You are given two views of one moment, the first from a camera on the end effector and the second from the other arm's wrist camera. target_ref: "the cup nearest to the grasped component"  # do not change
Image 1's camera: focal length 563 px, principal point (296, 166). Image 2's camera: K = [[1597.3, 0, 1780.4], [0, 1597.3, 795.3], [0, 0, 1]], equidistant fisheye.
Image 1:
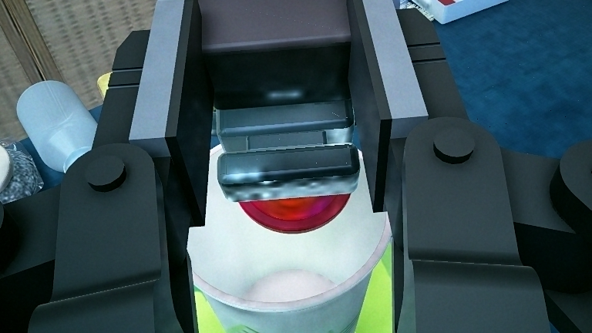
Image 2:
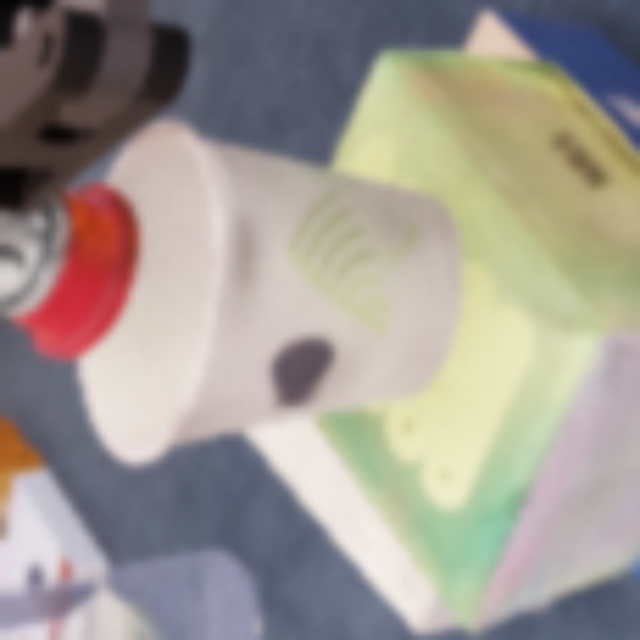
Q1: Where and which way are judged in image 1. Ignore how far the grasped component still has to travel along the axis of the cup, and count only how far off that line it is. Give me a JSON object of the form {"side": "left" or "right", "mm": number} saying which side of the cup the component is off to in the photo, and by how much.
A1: {"side": "right", "mm": 6}

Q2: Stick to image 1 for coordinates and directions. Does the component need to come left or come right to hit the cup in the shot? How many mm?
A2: Left, 6 mm

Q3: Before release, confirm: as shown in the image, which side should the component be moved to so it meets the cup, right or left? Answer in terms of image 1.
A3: Left

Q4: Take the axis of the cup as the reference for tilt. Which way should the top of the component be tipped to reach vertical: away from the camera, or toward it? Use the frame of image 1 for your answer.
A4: away

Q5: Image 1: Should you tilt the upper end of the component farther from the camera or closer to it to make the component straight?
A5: farther
